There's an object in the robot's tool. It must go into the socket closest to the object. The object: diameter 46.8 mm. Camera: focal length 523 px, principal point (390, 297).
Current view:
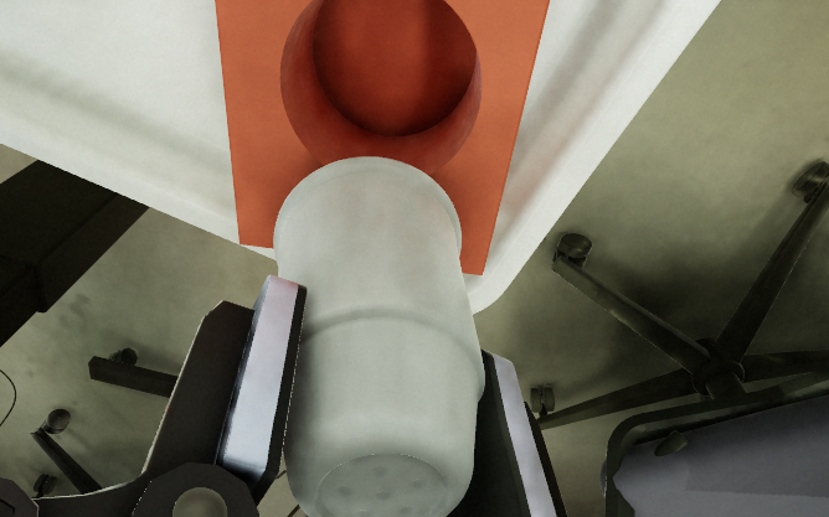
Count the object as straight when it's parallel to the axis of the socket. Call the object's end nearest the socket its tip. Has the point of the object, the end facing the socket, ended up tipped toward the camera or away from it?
Away from it

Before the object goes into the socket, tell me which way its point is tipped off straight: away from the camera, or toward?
Away

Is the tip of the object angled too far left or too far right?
Too far left

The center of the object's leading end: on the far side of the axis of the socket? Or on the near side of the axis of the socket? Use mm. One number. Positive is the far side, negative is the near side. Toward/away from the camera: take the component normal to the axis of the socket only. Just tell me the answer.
32.2

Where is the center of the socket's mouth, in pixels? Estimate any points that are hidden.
(379, 92)

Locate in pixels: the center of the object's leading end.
(368, 244)

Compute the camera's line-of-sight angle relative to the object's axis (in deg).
29.7°

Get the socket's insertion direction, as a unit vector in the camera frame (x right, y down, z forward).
[0.09, -0.60, 0.79]

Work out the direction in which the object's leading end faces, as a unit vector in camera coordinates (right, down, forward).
[-0.06, -0.58, 0.81]

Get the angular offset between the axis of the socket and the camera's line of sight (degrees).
17.2°

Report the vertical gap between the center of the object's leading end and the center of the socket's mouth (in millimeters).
14.8 mm

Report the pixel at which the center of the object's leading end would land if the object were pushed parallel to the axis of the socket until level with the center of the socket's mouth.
(375, 216)

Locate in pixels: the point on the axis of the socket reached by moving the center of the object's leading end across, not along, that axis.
(372, 113)
